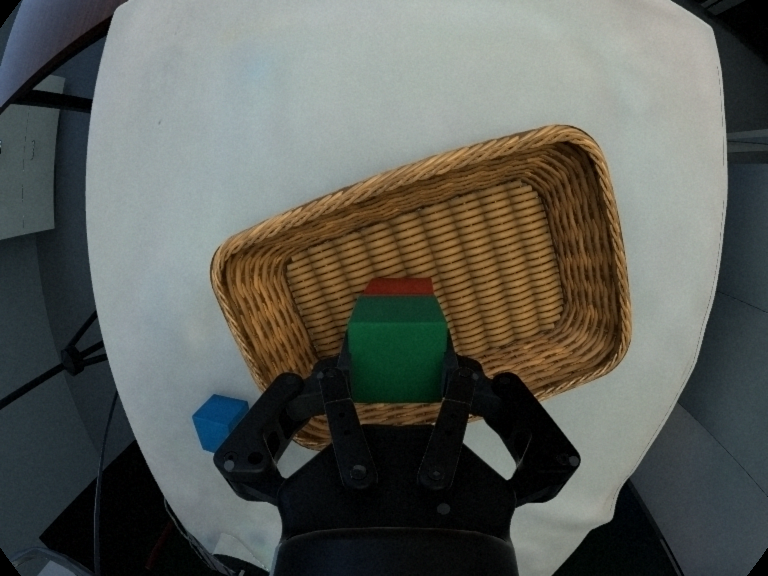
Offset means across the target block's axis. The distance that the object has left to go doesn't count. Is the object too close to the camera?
Yes.

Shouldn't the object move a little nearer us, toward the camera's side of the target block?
No

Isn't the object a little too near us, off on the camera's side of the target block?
Yes

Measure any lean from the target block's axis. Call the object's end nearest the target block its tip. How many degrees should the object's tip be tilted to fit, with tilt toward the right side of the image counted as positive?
4°

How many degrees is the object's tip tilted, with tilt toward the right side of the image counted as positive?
-4°
